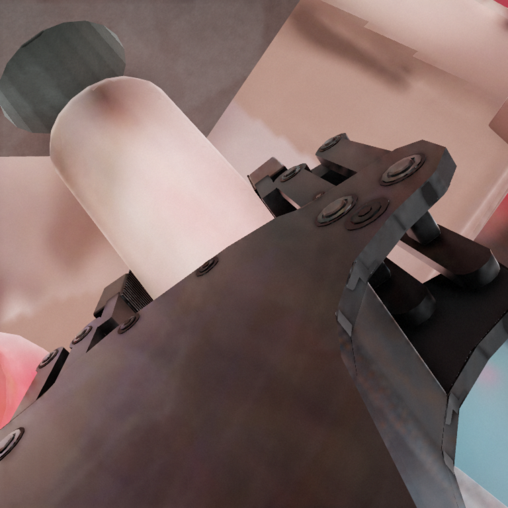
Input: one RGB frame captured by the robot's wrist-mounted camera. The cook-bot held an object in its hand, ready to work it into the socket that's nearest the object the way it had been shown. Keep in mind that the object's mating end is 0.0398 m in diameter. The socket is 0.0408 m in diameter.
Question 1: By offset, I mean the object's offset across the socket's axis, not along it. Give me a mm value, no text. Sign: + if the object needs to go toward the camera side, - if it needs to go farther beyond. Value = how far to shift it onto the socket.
6

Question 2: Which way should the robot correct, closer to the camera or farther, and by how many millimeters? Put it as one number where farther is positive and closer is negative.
-6 mm

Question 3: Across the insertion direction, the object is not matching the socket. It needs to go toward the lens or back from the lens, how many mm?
Toward the lens, 6 mm.

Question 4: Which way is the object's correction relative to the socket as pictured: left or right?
Left

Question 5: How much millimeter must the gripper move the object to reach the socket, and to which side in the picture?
1 mm to the left

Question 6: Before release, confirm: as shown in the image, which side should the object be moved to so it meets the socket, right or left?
Left

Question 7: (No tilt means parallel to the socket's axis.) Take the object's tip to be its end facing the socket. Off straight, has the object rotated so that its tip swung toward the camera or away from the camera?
Away from the camera

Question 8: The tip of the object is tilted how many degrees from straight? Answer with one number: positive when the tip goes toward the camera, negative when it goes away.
-2°

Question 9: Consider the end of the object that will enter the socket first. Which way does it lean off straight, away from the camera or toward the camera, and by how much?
Away from the camera, 2°
